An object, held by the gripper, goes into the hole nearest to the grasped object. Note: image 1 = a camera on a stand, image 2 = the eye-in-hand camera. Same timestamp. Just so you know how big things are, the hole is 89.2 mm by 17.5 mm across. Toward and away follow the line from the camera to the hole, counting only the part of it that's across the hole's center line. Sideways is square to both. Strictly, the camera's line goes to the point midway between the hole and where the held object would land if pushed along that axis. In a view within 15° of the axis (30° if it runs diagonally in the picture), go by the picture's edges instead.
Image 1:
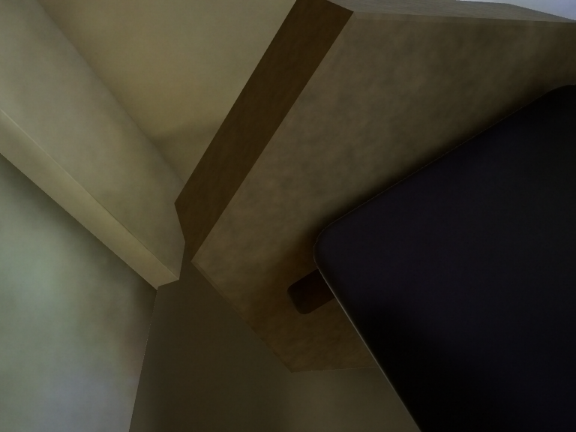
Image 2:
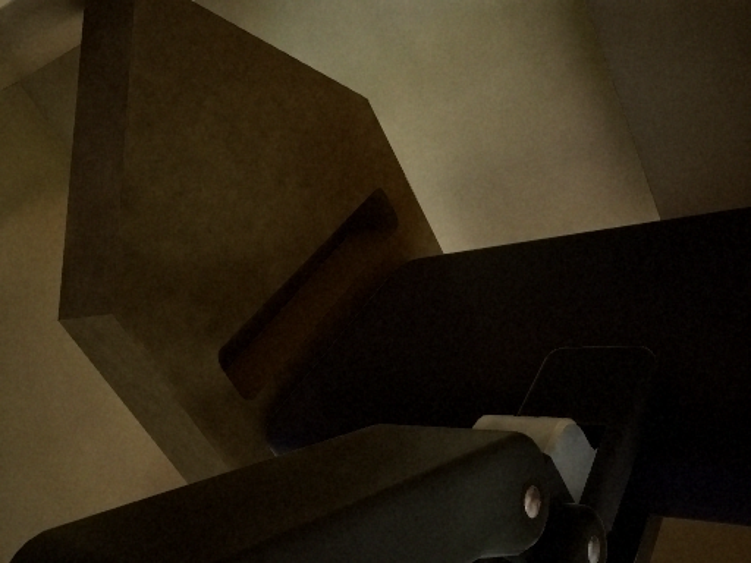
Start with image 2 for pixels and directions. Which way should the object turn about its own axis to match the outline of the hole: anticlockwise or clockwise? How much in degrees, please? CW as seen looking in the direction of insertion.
0°
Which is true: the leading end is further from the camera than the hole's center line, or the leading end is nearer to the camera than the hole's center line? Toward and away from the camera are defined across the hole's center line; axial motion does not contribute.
Further
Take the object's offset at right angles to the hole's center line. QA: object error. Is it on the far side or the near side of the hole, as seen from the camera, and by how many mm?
Far side, 3.7 mm
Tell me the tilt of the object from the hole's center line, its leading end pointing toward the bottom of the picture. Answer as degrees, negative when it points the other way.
1
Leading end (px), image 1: (439, 169)
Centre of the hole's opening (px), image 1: (416, 227)
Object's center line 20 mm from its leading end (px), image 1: (491, 210)
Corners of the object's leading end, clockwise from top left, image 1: (311, 228), (559, 80), (556, 115), (325, 254)
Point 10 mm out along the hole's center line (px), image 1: (436, 247)
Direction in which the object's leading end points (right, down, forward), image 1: [-0.36, -0.56, 0.74]
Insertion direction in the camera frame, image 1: [-0.35, -0.56, 0.75]
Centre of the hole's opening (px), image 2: (322, 281)
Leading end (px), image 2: (343, 351)
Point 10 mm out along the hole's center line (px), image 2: (346, 278)
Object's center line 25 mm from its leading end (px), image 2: (406, 348)
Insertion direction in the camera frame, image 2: [-0.75, 0.09, 0.65]
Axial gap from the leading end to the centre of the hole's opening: 3.0 mm
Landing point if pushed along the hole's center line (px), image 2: (336, 352)
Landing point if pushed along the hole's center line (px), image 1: (432, 164)
